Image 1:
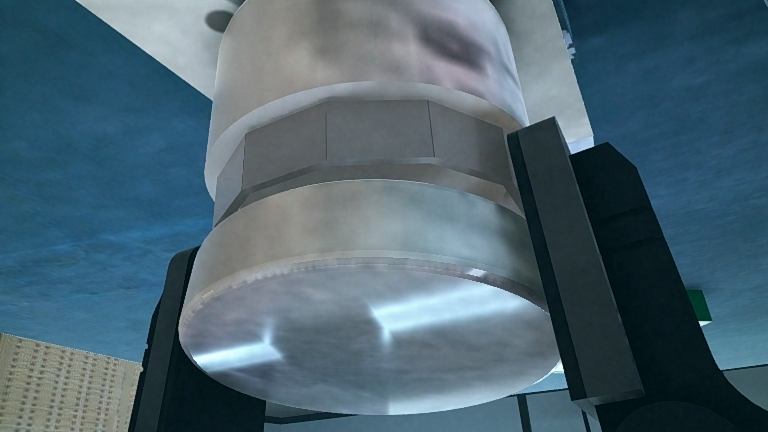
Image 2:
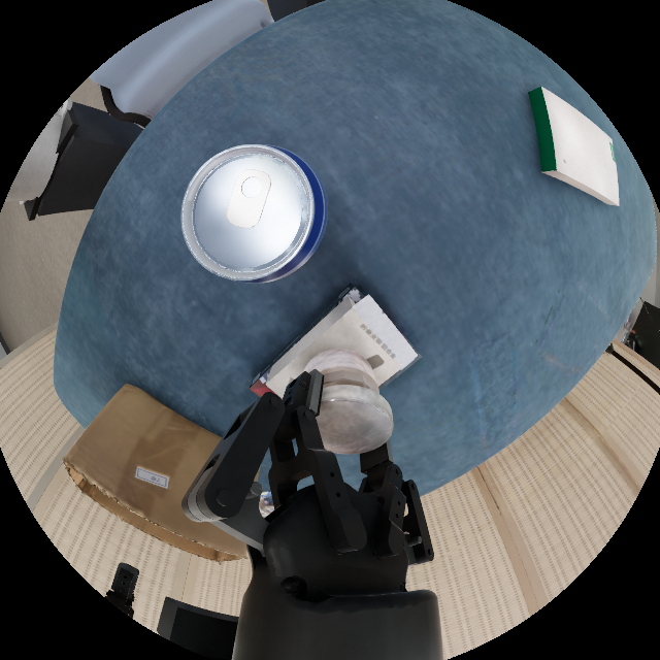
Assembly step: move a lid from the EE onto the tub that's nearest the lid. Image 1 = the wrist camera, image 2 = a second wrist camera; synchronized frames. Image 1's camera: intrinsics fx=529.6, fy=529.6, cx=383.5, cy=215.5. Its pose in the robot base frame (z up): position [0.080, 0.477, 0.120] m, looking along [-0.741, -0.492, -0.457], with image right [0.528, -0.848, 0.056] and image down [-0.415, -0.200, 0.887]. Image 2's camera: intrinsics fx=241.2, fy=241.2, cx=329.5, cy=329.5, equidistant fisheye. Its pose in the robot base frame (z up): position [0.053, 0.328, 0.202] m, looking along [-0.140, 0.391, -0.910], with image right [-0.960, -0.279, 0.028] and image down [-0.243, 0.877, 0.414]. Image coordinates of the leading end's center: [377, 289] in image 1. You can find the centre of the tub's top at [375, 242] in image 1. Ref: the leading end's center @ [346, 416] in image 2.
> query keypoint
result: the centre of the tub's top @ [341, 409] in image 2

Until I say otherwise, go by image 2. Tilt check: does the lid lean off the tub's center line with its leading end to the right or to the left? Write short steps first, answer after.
Leading end at [346, 416]
10 mm back along its center line: [345, 428]
If it were straight, that would be at [348, 427]
The difference has a component of 2.4 px to the left
At about 1.62 px/mm, that's 2.4 / 1.62 = 1.5 mm
Its rear end leans asin(1.5 / 10) = 9° that way, so its leading end points to the right
Answer: right
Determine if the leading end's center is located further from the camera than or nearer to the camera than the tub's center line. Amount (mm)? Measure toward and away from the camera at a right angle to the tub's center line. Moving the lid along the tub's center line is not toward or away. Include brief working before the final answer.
Image 2: leading end at [346, 416], tub at [341, 409]
Image 1: leading end at [377, 289], tub at [375, 242]
Let g be the gap along the axis, d the offset away from image 2's camera, and s the offset to the right in image 2
s ≈ 3.2 mm
In image 2 it looks 4.5 mm out along the axis: 0.69 g + 0.72 d - 0.01 s = 4.5
In image 1 it looks 7.7 mm out along the axis: 0.91 g - 0.07 d + 0.41 s = 7.7
Solving: g = 7.0 mm, d = -0.4 mm
Answer: 0.4 mm nearer
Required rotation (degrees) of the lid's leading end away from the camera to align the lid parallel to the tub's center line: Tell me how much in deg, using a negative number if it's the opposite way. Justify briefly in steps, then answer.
If it were straight, the lid would be seen about 45° from end-on
It's seen about 51° from end-on
Its rear end leans 51 - 45 = 6° further from the camera, so its leading end points nearer to the camera
Answer: +6
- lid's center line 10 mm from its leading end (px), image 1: [376, 346]
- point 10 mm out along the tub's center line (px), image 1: [378, 299]
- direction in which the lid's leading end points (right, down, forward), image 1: [0.01, -0.81, 0.59]
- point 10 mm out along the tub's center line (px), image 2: [342, 420]
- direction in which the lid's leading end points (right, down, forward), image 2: [0.11, -0.50, 0.86]
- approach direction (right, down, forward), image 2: [-0.03, -0.41, 0.91]
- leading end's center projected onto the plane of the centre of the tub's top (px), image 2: [345, 408]
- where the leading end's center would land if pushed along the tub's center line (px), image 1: [375, 250]
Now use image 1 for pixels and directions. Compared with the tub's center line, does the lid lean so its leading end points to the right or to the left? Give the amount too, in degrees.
3° right
